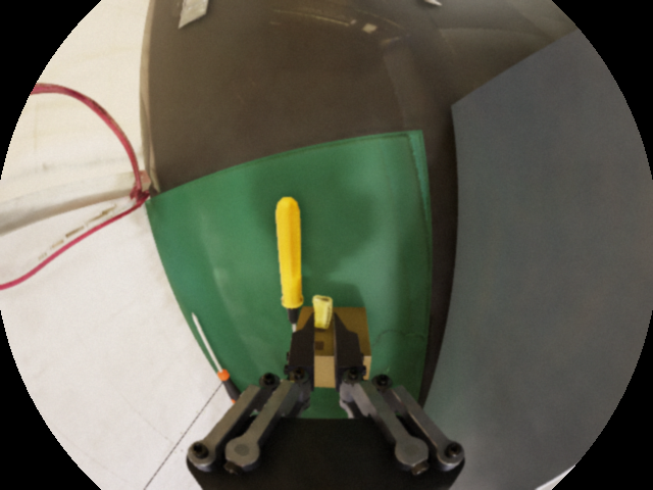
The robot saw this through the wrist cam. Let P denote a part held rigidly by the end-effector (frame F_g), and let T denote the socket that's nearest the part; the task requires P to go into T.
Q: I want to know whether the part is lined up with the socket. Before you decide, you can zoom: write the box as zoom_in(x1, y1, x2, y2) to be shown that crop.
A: zoom_in(270, 260, 380, 370)
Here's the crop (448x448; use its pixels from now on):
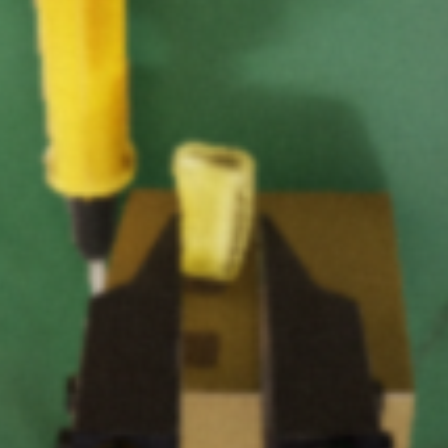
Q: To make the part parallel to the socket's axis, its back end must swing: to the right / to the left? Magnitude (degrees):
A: left, 5°
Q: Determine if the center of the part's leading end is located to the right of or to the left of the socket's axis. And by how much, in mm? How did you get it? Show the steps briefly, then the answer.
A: Leading end at (206, 269), socket at (180, 278)
Gap along the axis ≈ 2.5 mm
Pushed straight in, it lands at (207, 279)
Its miss has a component of 26.4 px to the right
Scale that way ≈ 5.39 px/mm
Offset = 26.4 / 5.39 = 4.9 mm
So: right, 4.9 mm
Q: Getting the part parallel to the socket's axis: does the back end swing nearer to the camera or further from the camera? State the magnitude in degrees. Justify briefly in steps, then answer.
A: If it were straight, the part would be seen about 50° from end-on
It's seen about 31° from end-on
Its back end leans 50 - 31 = 19° nearer to the camera, so its leading end points further from the camera
So: further, 19°
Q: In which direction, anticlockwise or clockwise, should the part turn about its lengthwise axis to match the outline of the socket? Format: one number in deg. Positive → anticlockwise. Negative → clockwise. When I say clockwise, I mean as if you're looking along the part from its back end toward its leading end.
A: 2
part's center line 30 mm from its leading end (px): (217, 174)
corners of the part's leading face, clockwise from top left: (180, 256), (236, 264), (233, 282), (177, 274)
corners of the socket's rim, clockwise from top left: (138, 262), (229, 264), (225, 295), (130, 292)
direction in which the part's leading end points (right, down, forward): [-0.08, 0.77, 0.63]
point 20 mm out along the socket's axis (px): (173, 192)
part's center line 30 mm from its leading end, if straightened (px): (198, 133)
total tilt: 20°
